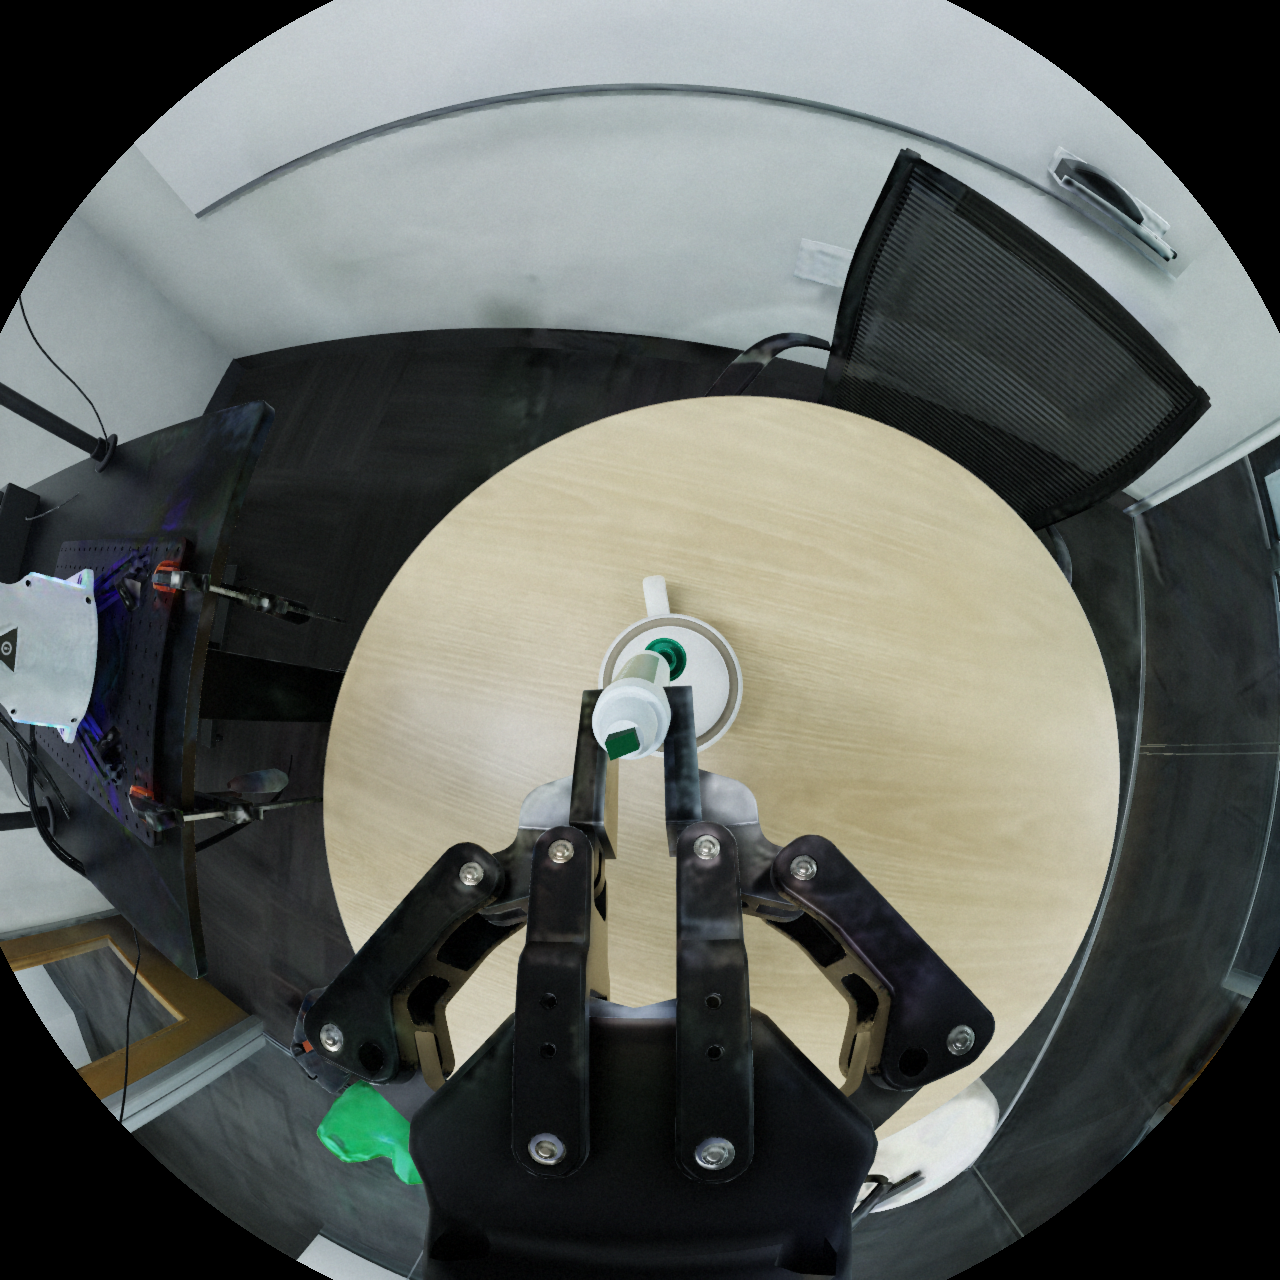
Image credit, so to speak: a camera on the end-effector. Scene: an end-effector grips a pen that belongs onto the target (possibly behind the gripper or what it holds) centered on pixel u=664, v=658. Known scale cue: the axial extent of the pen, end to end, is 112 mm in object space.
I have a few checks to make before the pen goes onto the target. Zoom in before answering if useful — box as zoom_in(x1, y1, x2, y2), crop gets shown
zoom_in(580, 640, 680, 740)
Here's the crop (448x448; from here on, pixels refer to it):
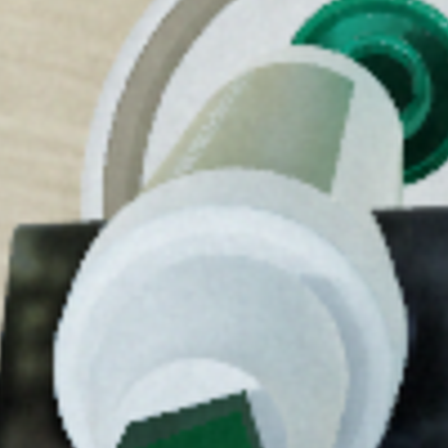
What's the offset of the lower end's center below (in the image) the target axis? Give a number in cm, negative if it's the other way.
+0.63
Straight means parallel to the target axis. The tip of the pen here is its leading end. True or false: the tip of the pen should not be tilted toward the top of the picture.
True
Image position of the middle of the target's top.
[377, 81]
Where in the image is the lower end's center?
[300, 147]
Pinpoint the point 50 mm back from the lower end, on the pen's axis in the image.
[271, 235]
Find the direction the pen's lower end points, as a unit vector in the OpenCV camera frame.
[0.05, -0.05, 1.00]
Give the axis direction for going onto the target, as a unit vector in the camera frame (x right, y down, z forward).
[0.06, 0.16, 0.99]
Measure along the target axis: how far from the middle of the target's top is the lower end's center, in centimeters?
Hard to tell when looking along the axis: probably 0.00 to 1.80 cm. A side view would help.
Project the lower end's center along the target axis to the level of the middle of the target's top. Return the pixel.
[302, 152]
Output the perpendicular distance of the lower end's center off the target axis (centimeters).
0.93 cm
